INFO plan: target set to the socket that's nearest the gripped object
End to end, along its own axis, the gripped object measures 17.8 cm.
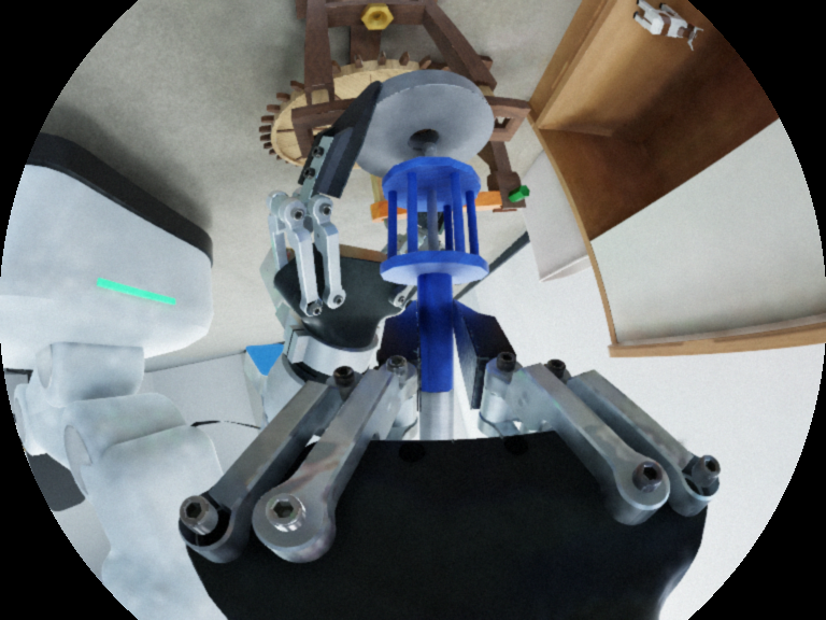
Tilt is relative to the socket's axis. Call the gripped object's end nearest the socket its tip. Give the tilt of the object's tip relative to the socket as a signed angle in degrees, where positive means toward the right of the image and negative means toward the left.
+12°

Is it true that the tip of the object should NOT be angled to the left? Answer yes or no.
no

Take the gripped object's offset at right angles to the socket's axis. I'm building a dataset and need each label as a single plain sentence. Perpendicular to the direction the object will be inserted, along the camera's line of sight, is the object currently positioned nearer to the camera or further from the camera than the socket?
It is positioned further from the camera.

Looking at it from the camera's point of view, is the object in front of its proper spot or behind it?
behind

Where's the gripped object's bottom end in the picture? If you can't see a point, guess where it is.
(429, 143)

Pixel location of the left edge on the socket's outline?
(409, 144)

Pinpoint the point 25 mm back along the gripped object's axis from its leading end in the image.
(430, 180)

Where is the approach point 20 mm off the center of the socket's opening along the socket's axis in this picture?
(434, 167)

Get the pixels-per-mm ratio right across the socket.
1.8

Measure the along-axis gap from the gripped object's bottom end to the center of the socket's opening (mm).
1.0 mm

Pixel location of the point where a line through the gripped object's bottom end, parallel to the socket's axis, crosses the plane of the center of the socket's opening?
(428, 142)

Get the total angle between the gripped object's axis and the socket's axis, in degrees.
12 degrees
